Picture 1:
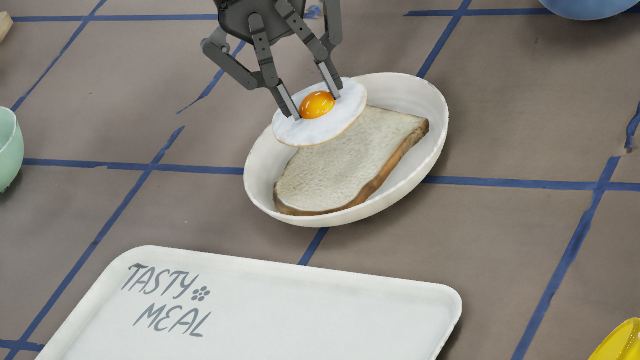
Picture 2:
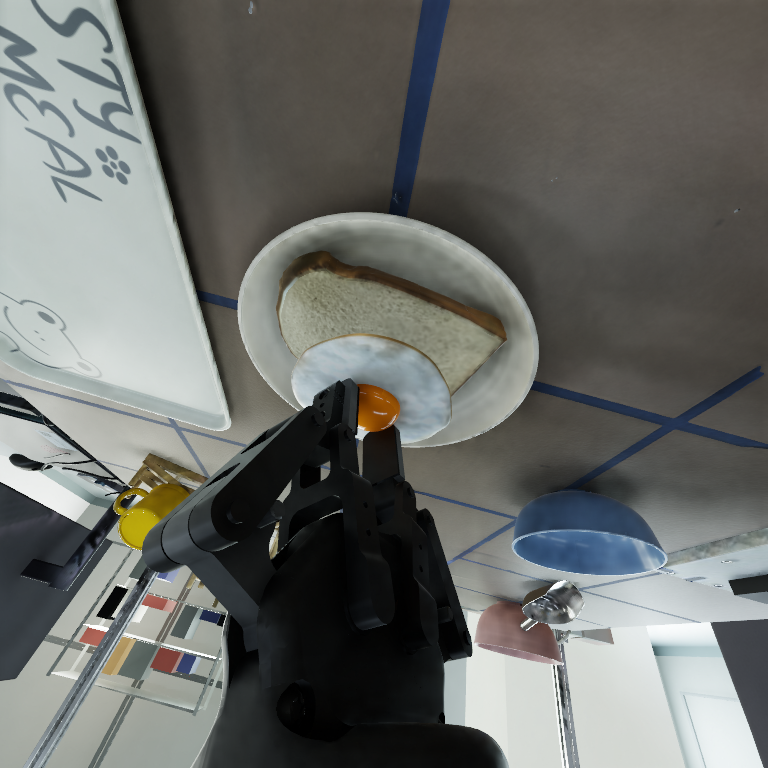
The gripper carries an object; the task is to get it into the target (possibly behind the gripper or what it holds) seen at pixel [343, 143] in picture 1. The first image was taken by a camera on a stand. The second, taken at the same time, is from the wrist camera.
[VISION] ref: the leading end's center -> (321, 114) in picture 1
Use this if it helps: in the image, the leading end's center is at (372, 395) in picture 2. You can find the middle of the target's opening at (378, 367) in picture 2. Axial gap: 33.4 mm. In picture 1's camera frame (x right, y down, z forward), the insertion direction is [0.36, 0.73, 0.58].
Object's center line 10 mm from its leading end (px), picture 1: (317, 105)
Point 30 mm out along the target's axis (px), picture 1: (332, 118)
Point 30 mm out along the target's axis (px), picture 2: (368, 401)
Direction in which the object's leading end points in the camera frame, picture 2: [0.19, -0.72, 0.67]
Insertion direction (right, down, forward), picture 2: [0.20, -0.73, 0.65]
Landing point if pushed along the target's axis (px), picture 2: (383, 357)
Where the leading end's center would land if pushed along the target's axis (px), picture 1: (334, 142)

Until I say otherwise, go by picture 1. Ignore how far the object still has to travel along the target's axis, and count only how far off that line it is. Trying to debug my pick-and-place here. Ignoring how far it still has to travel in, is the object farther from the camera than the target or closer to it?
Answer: Farther

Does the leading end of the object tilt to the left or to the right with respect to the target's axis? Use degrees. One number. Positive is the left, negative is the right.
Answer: -1

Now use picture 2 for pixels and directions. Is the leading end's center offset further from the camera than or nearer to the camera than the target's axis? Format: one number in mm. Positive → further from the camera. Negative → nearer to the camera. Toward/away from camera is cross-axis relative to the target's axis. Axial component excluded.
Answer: -10.8

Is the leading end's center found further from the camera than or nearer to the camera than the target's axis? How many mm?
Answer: 10.8 mm nearer
